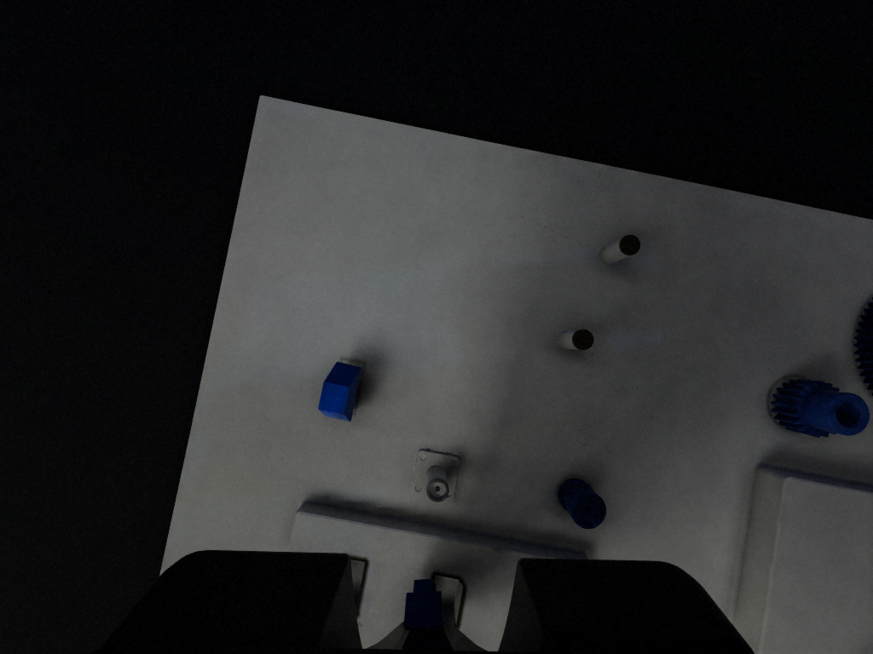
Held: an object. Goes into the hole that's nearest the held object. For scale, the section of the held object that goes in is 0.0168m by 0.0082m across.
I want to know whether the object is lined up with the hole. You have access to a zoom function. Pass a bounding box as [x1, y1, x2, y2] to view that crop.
[330, 480, 500, 650]
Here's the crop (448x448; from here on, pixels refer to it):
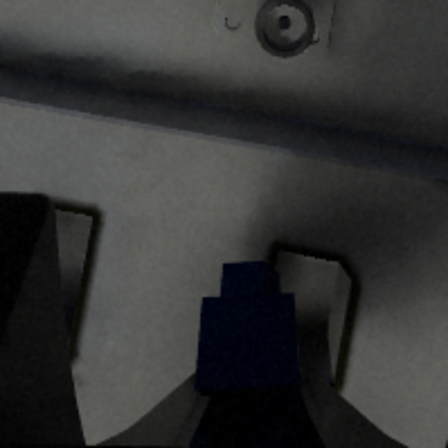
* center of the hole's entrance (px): [305, 327]
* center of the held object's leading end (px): [254, 321]
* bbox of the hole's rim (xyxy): [256, 253, 351, 399]
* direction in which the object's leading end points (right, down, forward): [-0.02, 0.02, 1.00]
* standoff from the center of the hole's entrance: 5.3 mm
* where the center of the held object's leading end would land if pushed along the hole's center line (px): [254, 295]
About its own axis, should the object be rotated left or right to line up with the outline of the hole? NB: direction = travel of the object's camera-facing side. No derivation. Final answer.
right
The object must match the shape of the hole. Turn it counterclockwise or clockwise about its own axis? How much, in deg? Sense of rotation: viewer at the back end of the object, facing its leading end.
13.9° clockwise
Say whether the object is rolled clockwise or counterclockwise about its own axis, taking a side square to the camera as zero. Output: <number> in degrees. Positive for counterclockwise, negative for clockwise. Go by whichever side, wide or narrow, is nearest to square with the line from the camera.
4.4
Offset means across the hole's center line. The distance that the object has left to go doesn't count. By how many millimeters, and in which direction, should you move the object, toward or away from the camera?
4.8 mm away from the camera
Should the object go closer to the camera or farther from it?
Farther
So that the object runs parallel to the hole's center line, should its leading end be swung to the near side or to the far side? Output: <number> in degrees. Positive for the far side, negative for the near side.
0.6
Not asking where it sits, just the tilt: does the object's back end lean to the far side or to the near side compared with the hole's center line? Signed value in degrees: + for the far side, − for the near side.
0.6
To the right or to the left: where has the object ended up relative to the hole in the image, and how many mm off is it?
To the left, 7.2 mm
